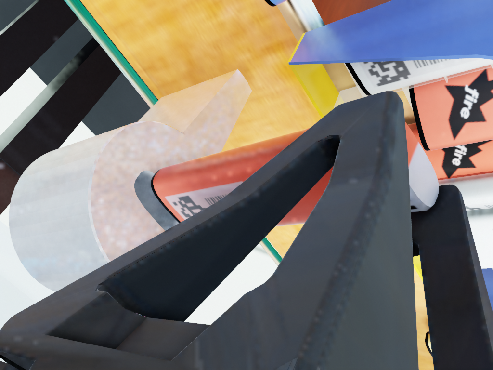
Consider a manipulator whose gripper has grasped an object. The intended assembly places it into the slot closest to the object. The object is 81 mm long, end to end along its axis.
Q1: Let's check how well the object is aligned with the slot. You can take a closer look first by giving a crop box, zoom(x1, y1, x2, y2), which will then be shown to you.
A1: zoom(80, 80, 260, 260)
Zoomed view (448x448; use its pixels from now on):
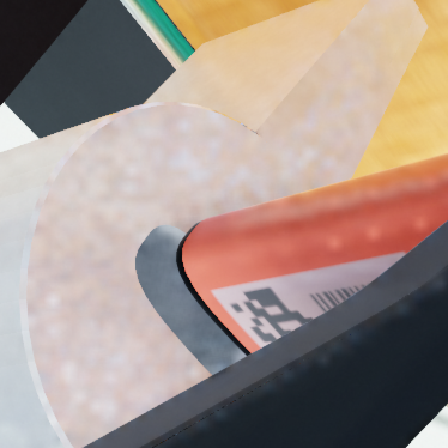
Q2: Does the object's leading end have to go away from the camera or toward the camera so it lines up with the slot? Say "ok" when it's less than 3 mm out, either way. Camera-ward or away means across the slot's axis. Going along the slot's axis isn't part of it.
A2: ok
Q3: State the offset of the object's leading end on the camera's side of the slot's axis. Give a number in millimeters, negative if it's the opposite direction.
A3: -1
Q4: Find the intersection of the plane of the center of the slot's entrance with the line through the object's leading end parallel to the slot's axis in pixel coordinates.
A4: (210, 310)
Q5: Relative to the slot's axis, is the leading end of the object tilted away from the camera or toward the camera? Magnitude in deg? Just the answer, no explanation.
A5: Away, 8 degrees
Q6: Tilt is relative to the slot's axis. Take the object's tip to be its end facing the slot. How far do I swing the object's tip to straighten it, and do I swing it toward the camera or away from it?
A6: 8°, toward the camera
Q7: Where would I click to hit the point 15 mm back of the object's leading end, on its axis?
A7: (324, 289)
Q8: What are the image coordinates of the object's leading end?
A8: (248, 303)
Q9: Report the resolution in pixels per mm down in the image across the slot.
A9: 7.8
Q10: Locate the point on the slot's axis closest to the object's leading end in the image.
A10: (245, 304)
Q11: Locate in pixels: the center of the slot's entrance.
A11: (207, 311)
